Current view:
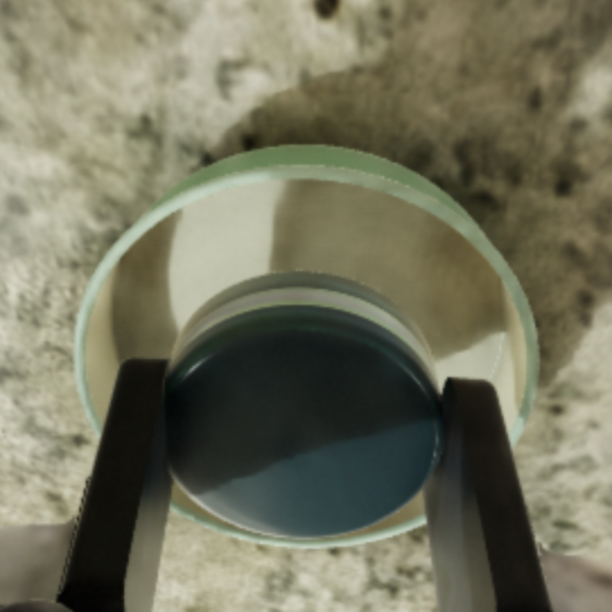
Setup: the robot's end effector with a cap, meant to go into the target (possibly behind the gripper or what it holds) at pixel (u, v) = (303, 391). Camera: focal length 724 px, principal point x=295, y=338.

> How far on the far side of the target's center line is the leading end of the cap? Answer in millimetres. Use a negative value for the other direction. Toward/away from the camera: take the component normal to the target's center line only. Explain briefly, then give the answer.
Leading end at x=301, y=385, target at x=303, y=391
Gap along the axis ≈ 3.2 mm
Pushed straight in, it lands at x=302, y=373
Its miss has a component of 18.1 px towards the camera
Scale that way ≈ 5.15 px/mm
Offset = 18.1 / 5.15 = 3.5 mm
So: -3.5

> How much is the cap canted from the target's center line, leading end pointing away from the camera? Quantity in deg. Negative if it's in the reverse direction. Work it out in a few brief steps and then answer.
If it were straight, the cap would be seen about 36° from end-on
It's seen about 38° from end-on
Its rear end leans 38 - 36 = 2° away from the camera, so its leading end points towards the camera
So: -2

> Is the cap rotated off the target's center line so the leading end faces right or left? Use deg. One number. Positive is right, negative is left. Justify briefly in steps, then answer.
Leading end at x=301, y=385
10 mm back along its center line: x=299, y=428
If it were straight, that would be at x=299, y=427
The difference has a component of 0.5 px right
At about 7.11 px/mm, that's 0.5 / 7.11 = 0.1 mm
Its rear end leans asin(0.1 / 10) = 1° that way, so its leading end points left
So: -1
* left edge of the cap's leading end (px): x=169, y=377
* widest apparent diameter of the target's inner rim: 443 px
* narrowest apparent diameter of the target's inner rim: 360 px
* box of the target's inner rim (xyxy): [85, 181, 528, 542]
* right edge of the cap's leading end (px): x=433, y=392
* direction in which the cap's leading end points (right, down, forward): [0.04, -0.56, 0.83]
